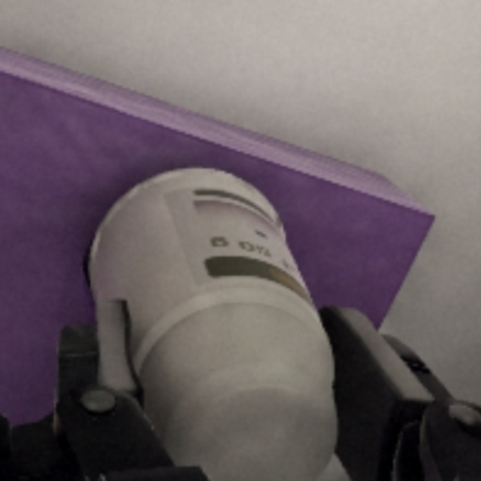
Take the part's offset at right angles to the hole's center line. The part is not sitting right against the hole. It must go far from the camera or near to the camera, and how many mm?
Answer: Far from the camera, by 6 mm.
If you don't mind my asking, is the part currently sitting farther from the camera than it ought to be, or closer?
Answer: closer
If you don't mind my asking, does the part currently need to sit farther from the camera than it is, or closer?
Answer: farther
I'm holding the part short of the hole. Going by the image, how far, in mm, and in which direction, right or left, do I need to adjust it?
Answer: 3 mm, left
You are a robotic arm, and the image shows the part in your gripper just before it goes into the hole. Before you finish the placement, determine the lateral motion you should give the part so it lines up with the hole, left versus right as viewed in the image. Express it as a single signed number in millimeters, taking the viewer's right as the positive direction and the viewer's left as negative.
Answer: -3 mm
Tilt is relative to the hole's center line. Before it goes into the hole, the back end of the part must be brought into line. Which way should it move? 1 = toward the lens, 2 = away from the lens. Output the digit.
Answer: 1
